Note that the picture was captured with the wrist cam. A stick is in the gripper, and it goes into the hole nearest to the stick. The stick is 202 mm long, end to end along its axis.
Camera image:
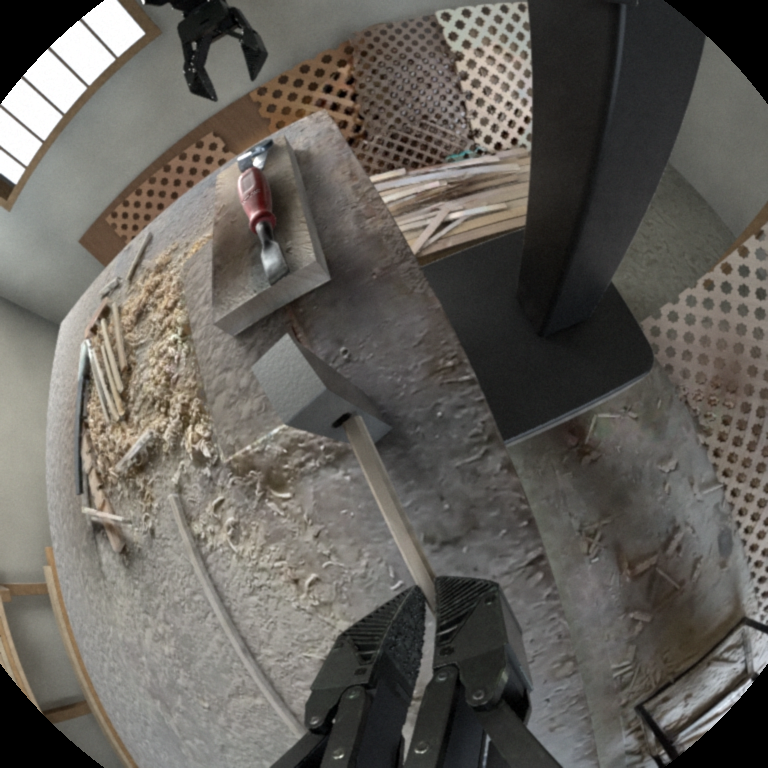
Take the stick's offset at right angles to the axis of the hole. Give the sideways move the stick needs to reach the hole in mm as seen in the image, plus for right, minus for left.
-4.4 mm

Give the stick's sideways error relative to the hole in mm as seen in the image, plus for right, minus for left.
+4.4 mm

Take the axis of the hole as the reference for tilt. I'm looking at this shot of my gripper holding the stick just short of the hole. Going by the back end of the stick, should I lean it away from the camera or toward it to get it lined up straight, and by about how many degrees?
Toward the camera, 6°

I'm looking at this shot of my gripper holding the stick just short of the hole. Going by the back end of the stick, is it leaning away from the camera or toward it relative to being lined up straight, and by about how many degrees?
Away from the camera, 6°

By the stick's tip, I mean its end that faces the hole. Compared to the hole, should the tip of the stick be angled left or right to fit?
Left.

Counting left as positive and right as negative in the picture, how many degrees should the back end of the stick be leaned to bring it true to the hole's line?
-13°

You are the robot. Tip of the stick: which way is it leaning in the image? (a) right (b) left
a
